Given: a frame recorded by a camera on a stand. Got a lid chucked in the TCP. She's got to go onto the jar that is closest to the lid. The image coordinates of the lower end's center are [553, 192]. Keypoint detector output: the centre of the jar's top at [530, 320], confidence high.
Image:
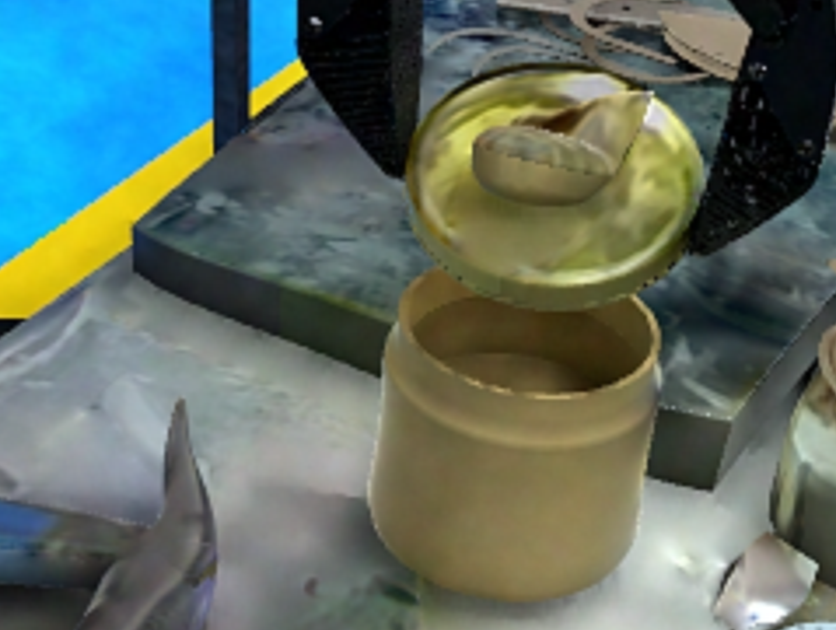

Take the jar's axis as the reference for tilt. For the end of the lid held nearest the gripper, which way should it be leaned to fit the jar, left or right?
right
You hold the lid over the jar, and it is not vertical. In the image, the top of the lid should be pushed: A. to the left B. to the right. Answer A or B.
B
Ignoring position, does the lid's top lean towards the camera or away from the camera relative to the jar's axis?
towards
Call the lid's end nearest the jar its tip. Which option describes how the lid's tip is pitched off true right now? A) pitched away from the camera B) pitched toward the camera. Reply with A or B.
A
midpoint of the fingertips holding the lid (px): [543, 245]
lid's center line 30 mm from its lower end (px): [559, 118]
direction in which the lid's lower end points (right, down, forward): [-0.03, 0.54, 0.84]
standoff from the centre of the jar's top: 44.0 mm
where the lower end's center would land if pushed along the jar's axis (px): [533, 321]
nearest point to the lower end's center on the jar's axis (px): [550, 191]
